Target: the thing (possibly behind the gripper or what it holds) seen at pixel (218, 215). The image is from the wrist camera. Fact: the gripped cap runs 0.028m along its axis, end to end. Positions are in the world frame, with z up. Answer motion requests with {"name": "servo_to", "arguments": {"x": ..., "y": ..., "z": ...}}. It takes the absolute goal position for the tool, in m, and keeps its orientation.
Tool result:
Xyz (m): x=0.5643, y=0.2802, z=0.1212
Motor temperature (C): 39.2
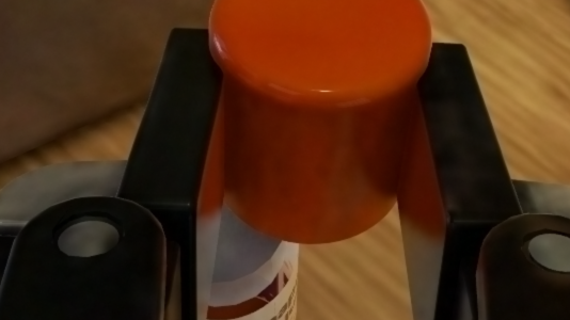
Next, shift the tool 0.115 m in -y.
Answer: {"name": "servo_to", "arguments": {"x": 0.5643, "y": 0.1652, "z": 0.1212}}
